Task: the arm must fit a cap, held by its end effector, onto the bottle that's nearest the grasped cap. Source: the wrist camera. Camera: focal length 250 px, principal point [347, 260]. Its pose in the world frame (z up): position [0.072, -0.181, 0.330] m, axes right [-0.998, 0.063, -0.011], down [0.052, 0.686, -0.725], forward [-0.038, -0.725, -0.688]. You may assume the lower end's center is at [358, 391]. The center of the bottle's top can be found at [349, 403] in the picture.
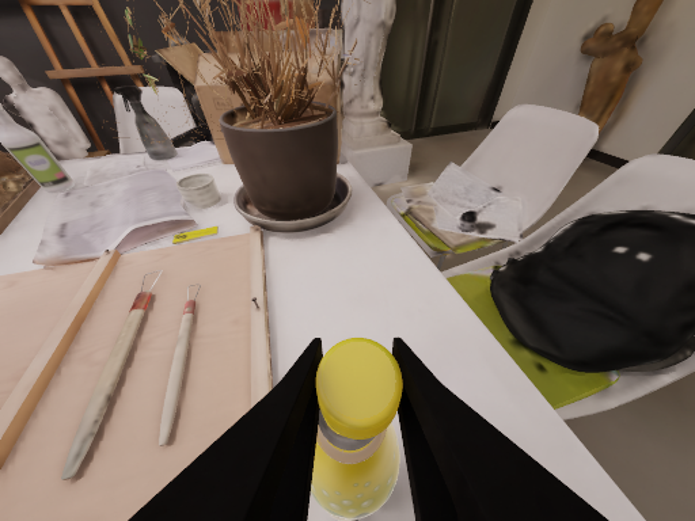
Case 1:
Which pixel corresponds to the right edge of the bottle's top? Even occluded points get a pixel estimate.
[382, 405]
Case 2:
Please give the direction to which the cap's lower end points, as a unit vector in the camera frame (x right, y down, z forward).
[0.02, 0.67, 0.74]
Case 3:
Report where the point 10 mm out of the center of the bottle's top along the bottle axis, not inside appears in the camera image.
[349, 394]
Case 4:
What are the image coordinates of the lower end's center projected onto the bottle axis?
[349, 400]
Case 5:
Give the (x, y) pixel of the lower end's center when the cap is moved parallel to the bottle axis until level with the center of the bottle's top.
[358, 394]
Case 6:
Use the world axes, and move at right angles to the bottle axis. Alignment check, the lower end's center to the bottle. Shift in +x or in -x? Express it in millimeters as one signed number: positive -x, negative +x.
-3.7
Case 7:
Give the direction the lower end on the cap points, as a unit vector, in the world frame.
[-0.01, -0.07, -1.00]
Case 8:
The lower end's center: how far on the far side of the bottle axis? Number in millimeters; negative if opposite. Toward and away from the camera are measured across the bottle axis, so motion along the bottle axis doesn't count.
3.5
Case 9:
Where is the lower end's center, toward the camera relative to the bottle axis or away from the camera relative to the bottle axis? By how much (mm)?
Away, 3.5 mm
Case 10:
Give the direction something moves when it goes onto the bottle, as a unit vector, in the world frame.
[0.00, 0.00, -1.00]
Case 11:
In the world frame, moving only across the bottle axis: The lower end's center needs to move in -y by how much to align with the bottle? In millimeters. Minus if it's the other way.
-3.1
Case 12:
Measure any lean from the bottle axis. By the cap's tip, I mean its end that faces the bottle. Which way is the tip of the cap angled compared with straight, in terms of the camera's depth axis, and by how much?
Away from the camera, 4.2°
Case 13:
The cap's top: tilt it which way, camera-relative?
Away from the camera.
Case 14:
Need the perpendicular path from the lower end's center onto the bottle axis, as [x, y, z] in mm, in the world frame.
[3.7, 3.1, 0.0]
